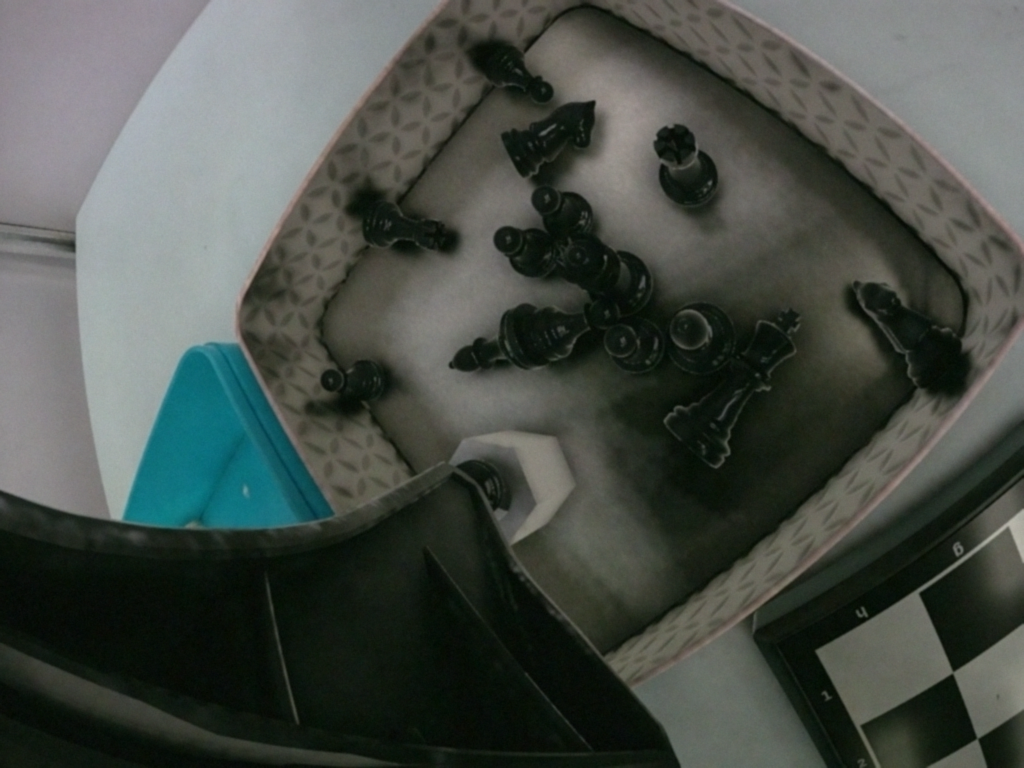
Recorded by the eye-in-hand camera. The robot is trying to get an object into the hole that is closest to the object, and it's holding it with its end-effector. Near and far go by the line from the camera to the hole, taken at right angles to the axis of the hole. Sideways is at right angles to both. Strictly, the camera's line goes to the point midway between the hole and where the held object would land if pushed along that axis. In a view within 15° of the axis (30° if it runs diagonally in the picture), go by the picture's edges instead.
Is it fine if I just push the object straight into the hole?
No. Swing the object's tail end 5 degrees toward the top of the picture, pivoting on its leading end. Move the object 2.2 mm toward the bottom of the picture. Then push it straight in.

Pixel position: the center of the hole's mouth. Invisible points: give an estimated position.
[484, 493]

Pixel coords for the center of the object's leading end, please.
[478, 486]

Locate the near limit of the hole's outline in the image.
[509, 484]

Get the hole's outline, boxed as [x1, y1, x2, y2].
[458, 463, 511, 523]

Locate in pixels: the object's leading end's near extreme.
[502, 478]

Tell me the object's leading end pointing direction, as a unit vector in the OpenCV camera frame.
[0.42, -0.08, 0.90]

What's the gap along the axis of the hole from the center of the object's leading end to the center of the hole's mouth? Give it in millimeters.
1.6 mm

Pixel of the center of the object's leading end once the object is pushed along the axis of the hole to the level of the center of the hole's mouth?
[481, 485]

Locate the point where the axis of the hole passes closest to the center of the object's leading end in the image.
[481, 494]
